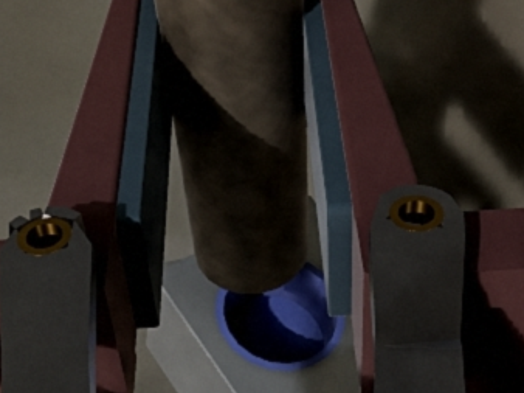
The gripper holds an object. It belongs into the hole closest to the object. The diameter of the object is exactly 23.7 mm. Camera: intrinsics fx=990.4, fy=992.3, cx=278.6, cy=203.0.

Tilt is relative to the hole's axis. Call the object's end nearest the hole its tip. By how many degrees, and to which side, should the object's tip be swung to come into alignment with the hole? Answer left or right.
10.5 degrees, left
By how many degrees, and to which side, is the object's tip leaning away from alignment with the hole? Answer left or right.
10.5 degrees, right
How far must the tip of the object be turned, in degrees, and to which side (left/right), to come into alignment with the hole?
10.5 degrees, left
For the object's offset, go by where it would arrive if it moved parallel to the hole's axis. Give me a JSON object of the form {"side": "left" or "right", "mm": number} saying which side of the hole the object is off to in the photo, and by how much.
{"side": "left", "mm": 9.3}
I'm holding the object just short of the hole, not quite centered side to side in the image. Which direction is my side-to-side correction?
Rightward.
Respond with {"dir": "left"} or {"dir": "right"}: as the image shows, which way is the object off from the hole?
{"dir": "left"}
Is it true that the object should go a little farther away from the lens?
No
